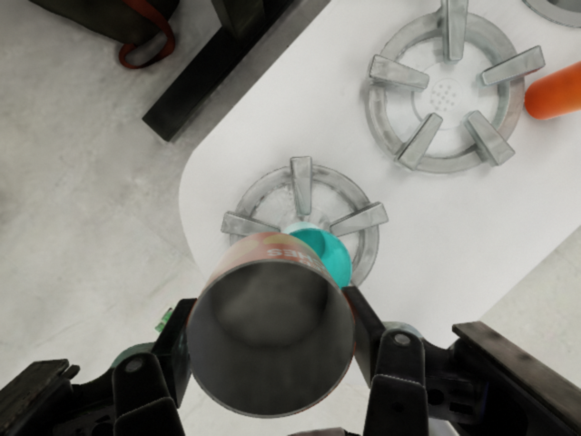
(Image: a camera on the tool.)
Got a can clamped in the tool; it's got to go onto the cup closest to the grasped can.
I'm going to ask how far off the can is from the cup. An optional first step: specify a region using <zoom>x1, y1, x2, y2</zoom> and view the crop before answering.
<zoom>110, 146, 400, 436</zoom>
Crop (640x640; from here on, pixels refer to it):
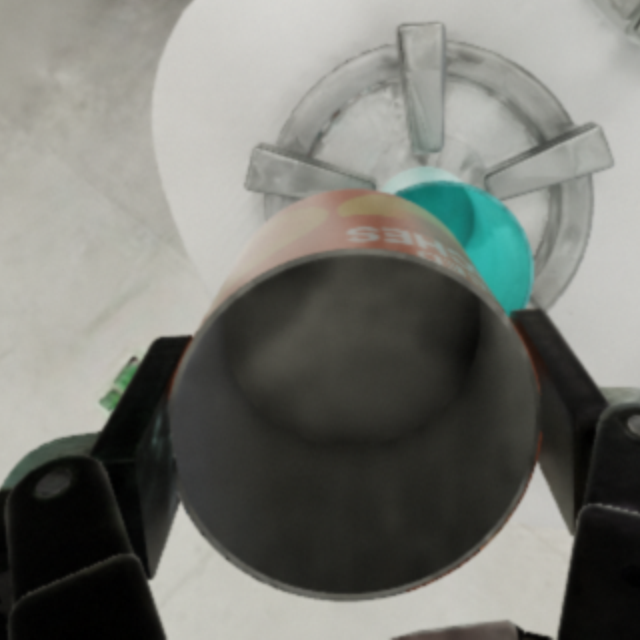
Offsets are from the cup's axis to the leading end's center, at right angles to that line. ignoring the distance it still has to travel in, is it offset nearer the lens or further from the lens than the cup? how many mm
further from the lens, 8 mm
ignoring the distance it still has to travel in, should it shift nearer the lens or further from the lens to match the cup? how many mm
nearer the lens, 8 mm
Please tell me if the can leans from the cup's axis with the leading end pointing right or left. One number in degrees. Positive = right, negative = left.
-3.6
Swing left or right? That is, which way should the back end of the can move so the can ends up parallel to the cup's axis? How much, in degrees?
Left, 3.6°
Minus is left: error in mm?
-23 mm
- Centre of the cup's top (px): [441, 273]
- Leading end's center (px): [353, 313]
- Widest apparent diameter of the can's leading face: 255 px
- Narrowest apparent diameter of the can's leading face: 242 px
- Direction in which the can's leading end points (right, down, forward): [-0.08, -0.14, 0.99]
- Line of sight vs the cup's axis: 17.6°
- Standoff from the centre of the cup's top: 3 mm
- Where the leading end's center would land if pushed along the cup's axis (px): [354, 308]
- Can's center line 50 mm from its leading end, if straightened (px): [339, 412]
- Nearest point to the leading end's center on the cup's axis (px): [442, 277]
